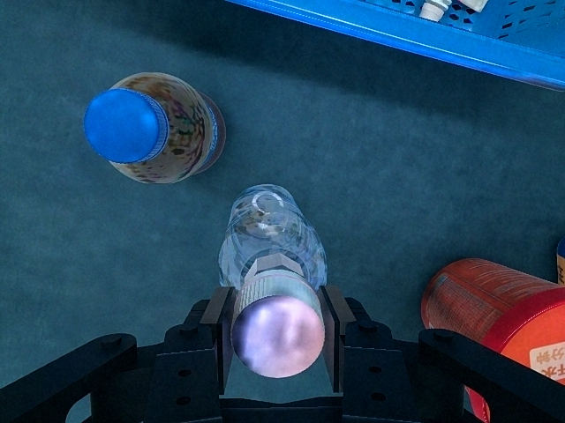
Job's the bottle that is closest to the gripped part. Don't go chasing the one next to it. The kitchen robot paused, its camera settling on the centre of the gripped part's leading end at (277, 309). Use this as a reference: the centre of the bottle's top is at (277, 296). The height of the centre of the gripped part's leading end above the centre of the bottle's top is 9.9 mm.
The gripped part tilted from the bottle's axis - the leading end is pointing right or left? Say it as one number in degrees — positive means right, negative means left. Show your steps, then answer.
Leading end at (277, 309)
20 mm back along its center line: (277, 338)
If it were straight, that would be at (281, 334)
The difference has a component of 3.7 px left
At about 3.04 px/mm, that's 3.7 / 3.04 = 1.2 mm
Its tail end leans asin(1.2 / 20) = 3° that way, so its leading end points right
=> 3

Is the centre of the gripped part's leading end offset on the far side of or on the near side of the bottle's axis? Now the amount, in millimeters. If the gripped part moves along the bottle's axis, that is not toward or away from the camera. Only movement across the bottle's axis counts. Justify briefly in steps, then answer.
Leading end at (277, 309), bottle at (277, 296)
Gap along the axis ≈ 9.9 mm
Pushed straight on, it lands at (276, 298)
Its miss has a component of 1.9 px to the far side
Scale that way ≈ 2.33 px/mm
Offset = 1.9 / 2.33 = 0.8 mm
=> Far side, 0.8 mm

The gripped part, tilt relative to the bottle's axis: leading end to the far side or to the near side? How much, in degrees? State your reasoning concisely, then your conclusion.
Leading end at (277, 309)
20 mm back along its center line: (277, 338)
If it were straight, that would be at (281, 334)
The difference has a component of 2.8 px to the far side
At about 2.8 px/mm, that's 2.8 / 2.8 = 1.0 mm
Its tail end leans asin(1.0 / 20) = 3° that way, so its leading end points to the near side
=> Near side, 3°

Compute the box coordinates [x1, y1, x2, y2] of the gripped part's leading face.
[234, 269, 319, 346]

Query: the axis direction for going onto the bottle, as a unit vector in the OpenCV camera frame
[-0.07, -0.18, 0.98]

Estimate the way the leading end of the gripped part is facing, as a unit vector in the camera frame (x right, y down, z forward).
[-0.02, -0.24, 0.97]
